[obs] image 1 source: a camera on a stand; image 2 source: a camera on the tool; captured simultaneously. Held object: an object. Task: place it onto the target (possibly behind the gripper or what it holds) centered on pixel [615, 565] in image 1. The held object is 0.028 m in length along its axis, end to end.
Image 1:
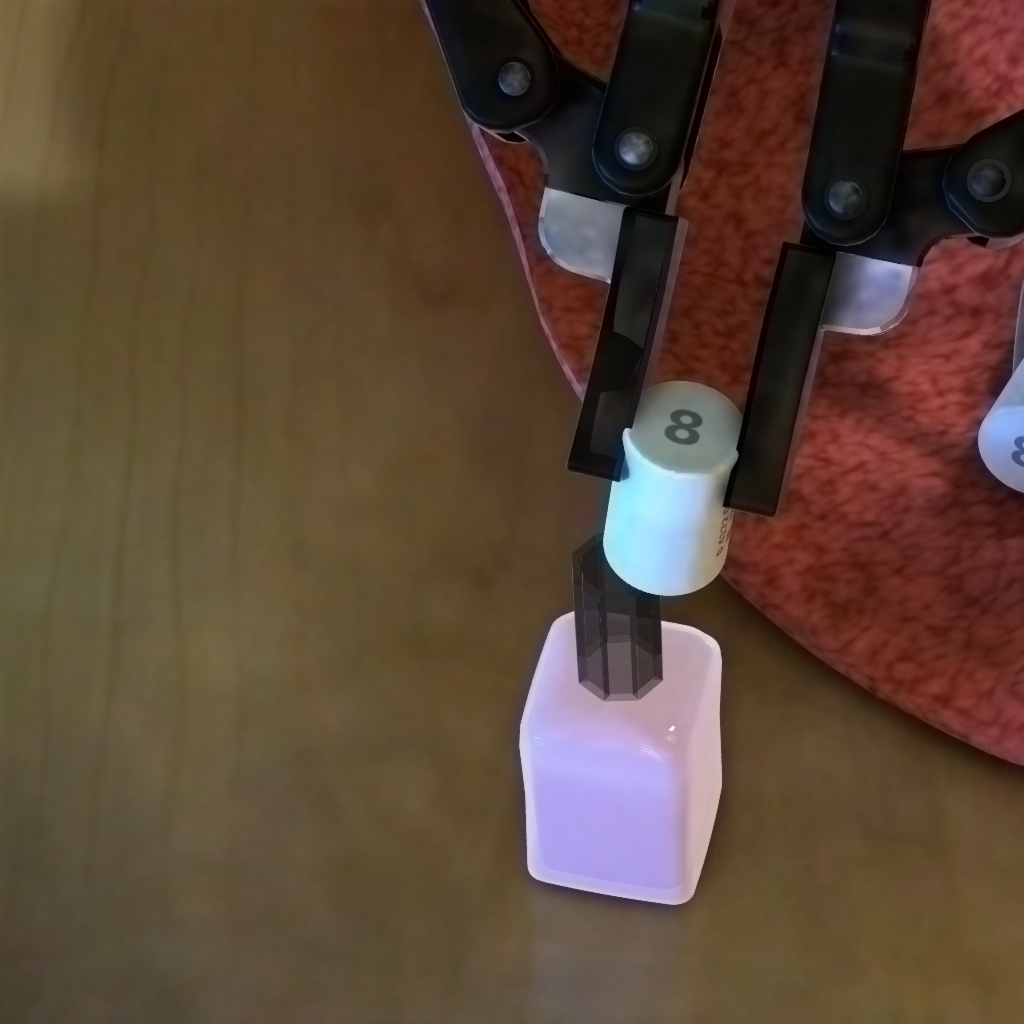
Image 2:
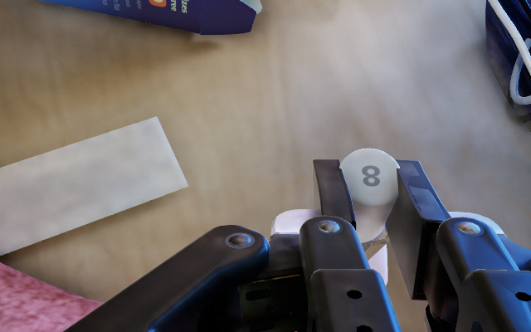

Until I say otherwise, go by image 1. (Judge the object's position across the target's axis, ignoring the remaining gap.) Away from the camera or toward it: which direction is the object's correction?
Away from the camera.
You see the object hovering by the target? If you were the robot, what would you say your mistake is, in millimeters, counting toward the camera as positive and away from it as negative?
+2.2 mm
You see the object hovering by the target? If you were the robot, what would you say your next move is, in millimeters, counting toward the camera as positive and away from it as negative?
-2.2 mm
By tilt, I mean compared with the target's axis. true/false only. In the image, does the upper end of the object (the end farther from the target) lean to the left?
false
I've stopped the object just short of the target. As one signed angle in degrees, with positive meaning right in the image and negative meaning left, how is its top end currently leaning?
6°
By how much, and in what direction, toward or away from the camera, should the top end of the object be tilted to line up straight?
5° away from the camera
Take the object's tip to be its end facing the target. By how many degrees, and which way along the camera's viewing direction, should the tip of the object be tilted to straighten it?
5° toward the camera
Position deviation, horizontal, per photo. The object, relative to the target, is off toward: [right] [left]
Right
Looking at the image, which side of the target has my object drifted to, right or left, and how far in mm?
Right, 7.1 mm
